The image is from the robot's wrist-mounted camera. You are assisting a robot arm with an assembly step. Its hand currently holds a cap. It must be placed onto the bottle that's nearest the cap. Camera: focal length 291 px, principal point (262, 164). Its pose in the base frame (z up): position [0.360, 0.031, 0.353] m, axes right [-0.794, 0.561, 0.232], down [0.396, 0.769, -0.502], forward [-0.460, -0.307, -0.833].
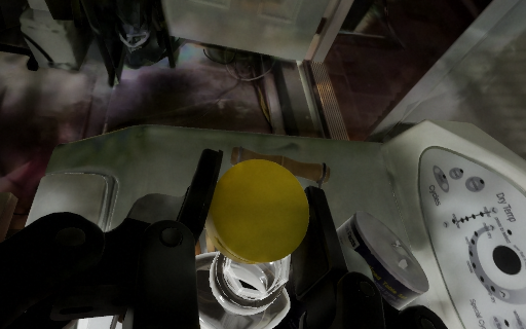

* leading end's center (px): (250, 215)
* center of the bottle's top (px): (259, 260)
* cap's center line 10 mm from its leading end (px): (258, 211)
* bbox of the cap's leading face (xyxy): [204, 171, 291, 264]
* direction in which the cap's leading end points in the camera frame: [-0.33, 0.32, 0.89]
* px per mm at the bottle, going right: 2.3
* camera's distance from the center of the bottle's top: 13.3 cm
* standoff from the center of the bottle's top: 24 mm
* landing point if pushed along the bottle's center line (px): (239, 235)
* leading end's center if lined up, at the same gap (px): (274, 244)
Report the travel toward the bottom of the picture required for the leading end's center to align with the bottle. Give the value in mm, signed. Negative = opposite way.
10
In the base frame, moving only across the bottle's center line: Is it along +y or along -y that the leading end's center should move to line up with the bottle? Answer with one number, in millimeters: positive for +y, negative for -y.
14
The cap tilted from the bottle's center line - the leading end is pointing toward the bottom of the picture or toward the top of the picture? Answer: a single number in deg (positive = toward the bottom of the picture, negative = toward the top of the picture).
-11
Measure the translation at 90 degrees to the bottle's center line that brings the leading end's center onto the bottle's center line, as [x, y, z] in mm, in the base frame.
[-1.8, 13.9, 0.0]
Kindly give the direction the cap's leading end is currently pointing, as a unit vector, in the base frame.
[-0.02, -0.21, -0.98]
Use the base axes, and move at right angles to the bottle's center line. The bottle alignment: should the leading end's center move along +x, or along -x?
-x
